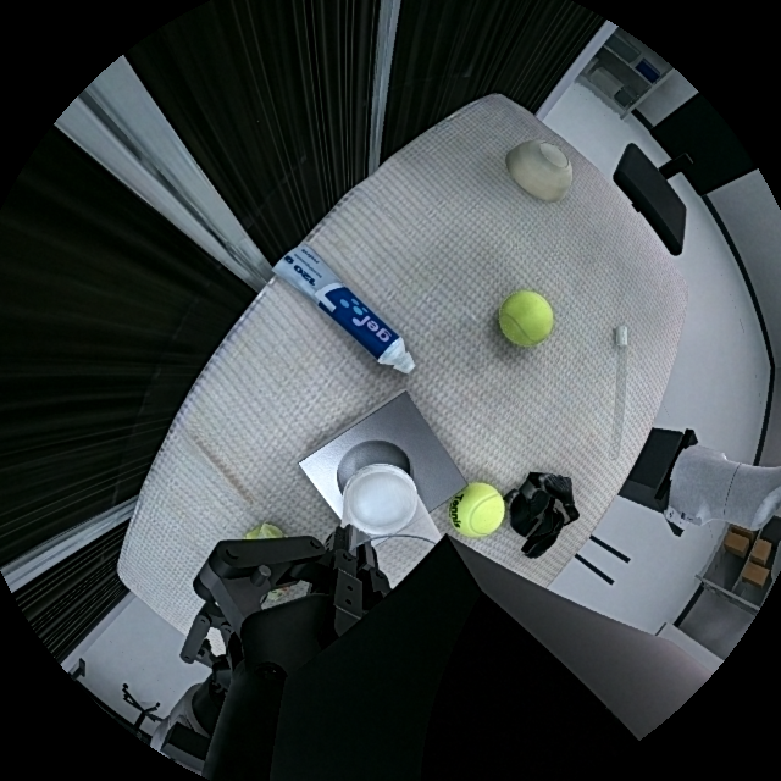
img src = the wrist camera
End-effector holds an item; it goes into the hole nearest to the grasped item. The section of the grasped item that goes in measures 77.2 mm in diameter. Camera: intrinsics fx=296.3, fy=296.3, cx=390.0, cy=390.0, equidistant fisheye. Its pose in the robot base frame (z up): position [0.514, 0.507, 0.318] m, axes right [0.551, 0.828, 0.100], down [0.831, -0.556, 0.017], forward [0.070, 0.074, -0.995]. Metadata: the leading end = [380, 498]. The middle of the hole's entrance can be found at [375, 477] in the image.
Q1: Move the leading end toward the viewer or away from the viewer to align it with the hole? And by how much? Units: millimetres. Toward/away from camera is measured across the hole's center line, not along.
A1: toward, 23.1 mm
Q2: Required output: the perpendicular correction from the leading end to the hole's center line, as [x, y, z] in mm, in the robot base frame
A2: [-21.3, 9.0, 0.0]
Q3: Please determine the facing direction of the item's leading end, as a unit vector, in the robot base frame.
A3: [-0.02, 0.01, -1.00]
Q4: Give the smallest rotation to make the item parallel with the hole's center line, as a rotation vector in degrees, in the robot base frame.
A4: [0, -1, 0]
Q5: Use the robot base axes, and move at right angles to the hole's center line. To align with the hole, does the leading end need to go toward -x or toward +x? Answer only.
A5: -x
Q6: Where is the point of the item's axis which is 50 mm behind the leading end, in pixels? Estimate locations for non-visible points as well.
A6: [384, 520]
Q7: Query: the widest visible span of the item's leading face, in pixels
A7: 74 px
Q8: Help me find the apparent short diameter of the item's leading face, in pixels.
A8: 67 px
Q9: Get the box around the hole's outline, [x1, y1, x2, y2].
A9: [336, 440, 414, 512]
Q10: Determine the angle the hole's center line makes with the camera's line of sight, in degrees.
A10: 18°
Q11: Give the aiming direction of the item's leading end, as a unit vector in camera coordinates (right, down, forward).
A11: [-0.10, -0.04, 0.99]
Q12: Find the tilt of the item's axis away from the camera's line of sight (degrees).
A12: 23°
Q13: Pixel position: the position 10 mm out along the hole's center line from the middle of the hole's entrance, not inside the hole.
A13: [376, 480]
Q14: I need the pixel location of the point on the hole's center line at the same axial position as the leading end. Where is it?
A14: [375, 478]
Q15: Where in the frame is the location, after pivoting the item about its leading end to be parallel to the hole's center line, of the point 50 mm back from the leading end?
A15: [384, 519]
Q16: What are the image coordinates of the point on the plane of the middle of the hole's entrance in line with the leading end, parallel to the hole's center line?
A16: [380, 498]
